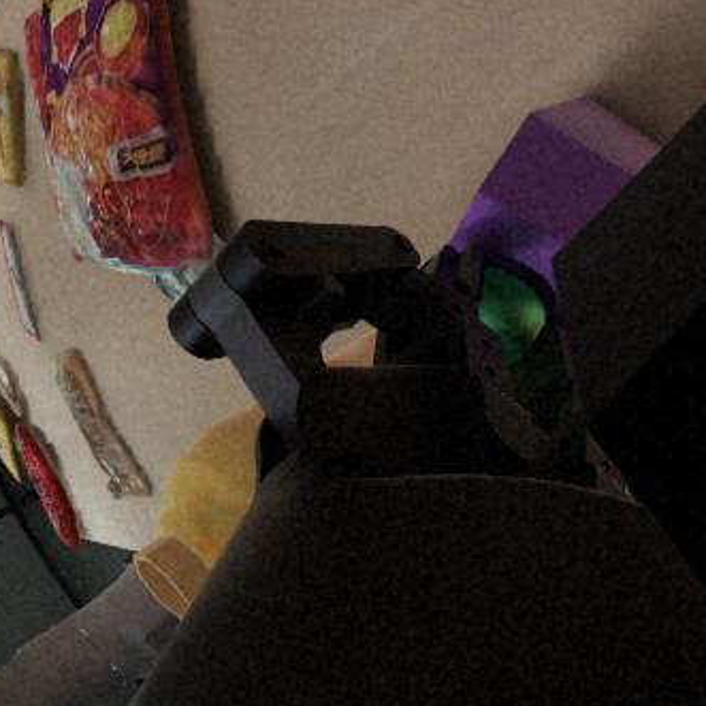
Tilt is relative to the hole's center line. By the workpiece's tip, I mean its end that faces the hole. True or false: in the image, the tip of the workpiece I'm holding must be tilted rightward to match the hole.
False
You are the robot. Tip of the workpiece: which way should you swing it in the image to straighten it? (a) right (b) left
b
